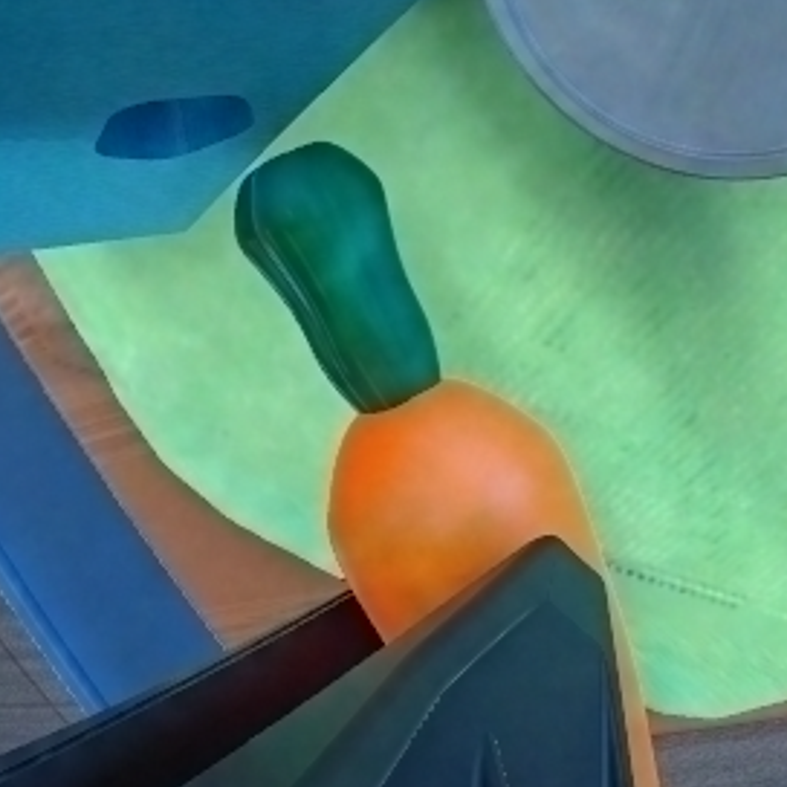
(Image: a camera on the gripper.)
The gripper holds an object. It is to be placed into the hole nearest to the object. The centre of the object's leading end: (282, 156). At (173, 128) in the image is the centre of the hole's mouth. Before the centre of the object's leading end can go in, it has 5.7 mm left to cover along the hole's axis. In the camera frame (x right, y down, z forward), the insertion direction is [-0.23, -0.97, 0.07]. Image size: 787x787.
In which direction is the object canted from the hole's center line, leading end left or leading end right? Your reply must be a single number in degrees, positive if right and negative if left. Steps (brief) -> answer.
Leading end at (282, 156)
50 mm back along its center line: (468, 550)
If it were straight, that would be at (382, 599)
The difference has a component of 101.4 px right
At about 8.86 px/mm, that's 101.4 / 8.86 = 11.4 mm
Its back end leans asin(11.4 / 50) = 13° that way, so its leading end points left
=> -13

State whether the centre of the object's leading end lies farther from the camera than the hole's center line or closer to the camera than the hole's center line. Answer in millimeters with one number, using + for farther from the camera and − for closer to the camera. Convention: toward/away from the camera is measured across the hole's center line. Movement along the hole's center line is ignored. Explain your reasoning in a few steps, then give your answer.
Leading end at (282, 156), hole at (173, 128)
Gap along the axis ≈ 5.7 mm
Pushed straight in, it lands at (272, 109)
Its miss has a component of 1.6 px farther from the camera
Scale that way ≈ 3.12 px/mm
Offset = 1.6 / 3.12 = 0.5 mm
=> 0.5

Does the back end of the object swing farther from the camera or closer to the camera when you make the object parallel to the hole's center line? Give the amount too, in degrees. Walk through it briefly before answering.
If it were straight, the object would be seen about 72° from end-on
It's seen about 82° from end-on
Its back end leans 82 - 72 = 10° farther from the camera, so its leading end points closer to the camera
=> 10° closer

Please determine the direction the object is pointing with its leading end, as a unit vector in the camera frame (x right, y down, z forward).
[-0.42, -0.90, -0.12]
